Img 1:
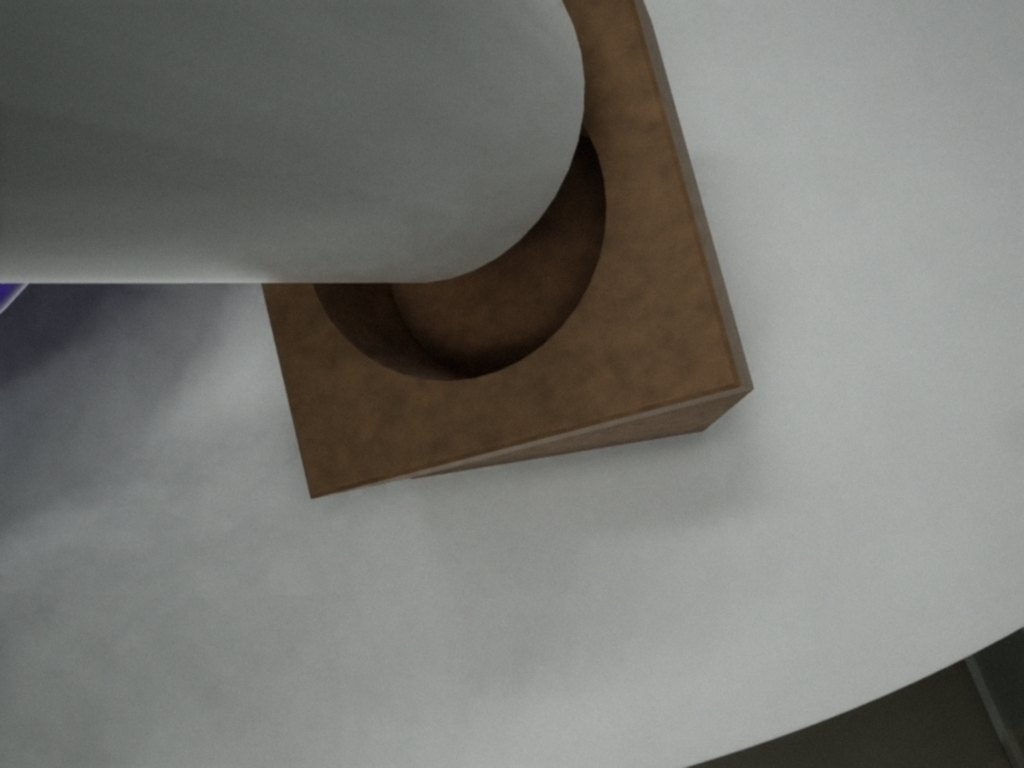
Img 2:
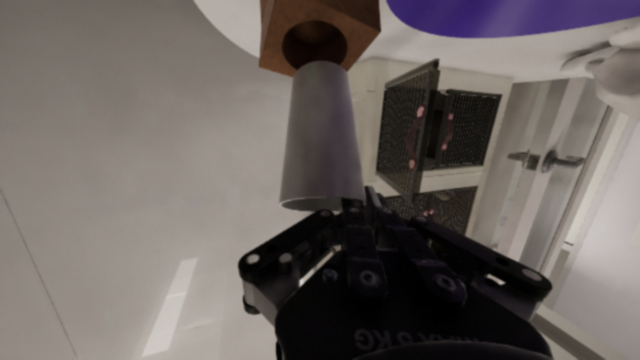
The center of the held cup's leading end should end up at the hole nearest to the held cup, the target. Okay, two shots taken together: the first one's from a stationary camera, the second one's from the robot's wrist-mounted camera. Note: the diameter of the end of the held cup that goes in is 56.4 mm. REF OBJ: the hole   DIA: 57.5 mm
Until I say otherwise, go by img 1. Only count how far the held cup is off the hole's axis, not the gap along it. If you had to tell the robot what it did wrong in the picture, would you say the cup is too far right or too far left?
I'd say it's too far right.

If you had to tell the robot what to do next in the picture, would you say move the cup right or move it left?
I'd say move it left.

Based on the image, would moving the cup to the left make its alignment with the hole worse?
No

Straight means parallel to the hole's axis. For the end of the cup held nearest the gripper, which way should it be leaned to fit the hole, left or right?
right

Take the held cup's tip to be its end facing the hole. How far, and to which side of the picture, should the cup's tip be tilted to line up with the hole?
5° to the left

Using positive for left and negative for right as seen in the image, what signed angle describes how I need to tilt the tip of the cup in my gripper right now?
5°

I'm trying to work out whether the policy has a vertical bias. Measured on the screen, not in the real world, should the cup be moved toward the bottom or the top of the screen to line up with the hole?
Bottom

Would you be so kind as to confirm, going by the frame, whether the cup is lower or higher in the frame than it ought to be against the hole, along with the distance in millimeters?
Higher, 12 mm

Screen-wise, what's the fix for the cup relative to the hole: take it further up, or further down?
Take it further down on the screen.

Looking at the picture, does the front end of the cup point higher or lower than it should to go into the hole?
higher

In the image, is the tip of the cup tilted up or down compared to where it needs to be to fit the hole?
up
